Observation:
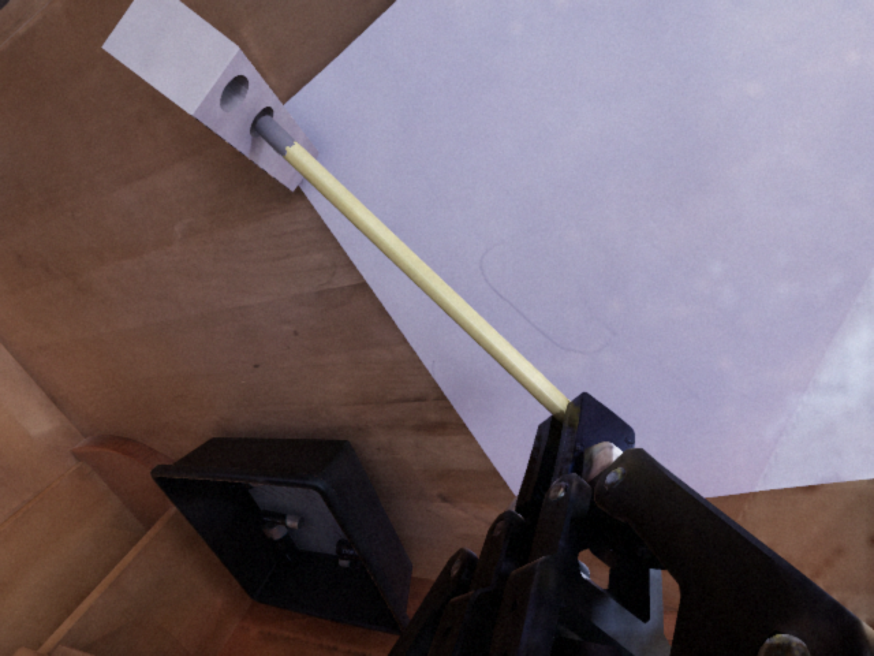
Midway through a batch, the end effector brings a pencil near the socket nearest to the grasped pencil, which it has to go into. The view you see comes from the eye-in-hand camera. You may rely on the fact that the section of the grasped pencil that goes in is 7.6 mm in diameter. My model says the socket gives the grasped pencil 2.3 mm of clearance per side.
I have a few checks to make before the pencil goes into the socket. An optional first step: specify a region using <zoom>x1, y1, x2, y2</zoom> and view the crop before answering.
<zoom>200, 40, 340, 180</zoom>
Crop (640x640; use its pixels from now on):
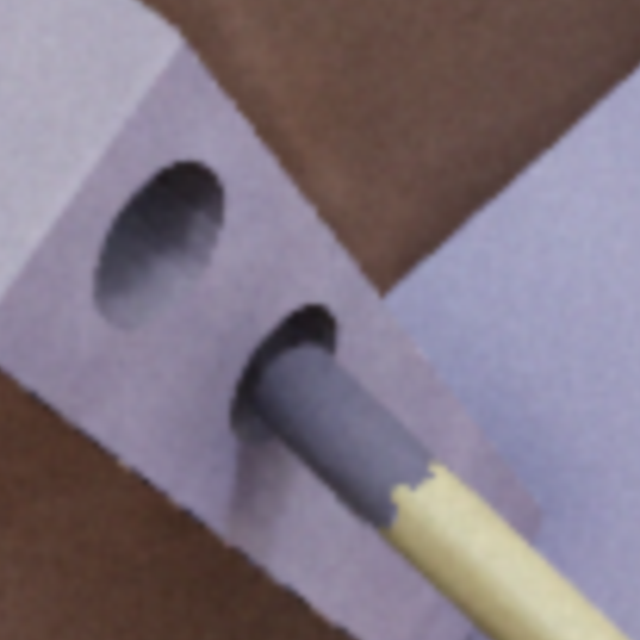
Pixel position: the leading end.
(287, 381)
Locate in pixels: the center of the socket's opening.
(284, 376)
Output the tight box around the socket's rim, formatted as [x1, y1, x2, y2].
[229, 303, 338, 445]
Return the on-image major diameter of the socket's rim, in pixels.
159 px
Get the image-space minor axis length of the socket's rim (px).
76 px
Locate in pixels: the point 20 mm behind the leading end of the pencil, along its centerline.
(472, 556)
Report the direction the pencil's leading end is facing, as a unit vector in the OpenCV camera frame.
[-0.72, -0.69, 0.08]
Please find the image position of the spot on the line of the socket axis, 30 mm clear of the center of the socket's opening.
(606, 621)
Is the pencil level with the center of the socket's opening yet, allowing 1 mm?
Yes
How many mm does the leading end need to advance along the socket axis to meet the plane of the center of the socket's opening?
0.6 mm
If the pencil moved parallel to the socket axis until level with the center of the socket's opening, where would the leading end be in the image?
(281, 376)
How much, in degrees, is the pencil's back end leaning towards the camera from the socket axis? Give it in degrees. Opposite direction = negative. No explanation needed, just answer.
9
